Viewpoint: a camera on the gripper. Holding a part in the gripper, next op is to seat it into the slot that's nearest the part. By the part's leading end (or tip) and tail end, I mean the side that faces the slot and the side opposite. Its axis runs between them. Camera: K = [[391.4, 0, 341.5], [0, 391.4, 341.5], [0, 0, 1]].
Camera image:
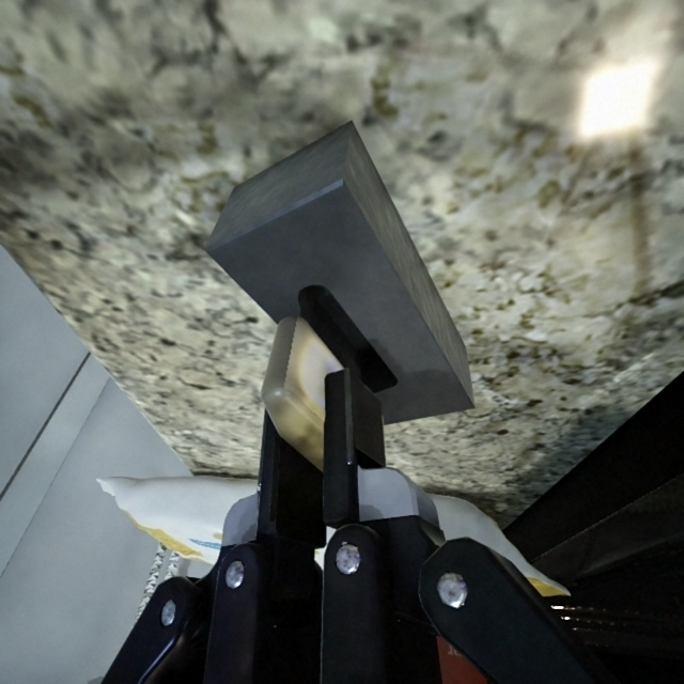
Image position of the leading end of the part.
(329, 376)
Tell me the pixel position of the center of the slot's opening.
(346, 348)
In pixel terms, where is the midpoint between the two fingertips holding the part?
(325, 396)
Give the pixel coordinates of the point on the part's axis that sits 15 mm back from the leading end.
(326, 417)
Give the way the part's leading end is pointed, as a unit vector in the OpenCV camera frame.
[0.04, -0.69, 0.72]
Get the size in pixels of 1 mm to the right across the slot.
3.1
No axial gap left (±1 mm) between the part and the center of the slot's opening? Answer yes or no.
No
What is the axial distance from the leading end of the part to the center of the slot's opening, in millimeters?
11.6
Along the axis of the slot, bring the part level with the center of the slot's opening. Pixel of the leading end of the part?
(333, 347)
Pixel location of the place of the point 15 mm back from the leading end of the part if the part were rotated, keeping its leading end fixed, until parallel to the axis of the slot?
(324, 420)
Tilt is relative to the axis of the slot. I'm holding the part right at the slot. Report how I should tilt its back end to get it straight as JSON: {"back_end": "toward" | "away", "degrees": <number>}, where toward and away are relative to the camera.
{"back_end": "away", "degrees": 7}
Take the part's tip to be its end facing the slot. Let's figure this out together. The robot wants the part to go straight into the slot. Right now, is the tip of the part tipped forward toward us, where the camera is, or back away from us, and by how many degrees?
Back away from us, 7 degrees.
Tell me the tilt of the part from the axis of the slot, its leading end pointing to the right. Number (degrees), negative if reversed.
-2
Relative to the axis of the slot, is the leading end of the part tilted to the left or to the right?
Left
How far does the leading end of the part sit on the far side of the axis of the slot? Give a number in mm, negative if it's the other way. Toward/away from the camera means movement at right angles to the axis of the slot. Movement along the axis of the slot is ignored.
+0.5
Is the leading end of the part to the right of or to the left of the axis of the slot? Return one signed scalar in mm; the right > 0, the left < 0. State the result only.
-4.3
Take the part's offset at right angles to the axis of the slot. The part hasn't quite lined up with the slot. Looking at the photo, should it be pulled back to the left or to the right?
It should be pulled back to the right.
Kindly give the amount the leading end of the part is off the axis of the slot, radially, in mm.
4.3
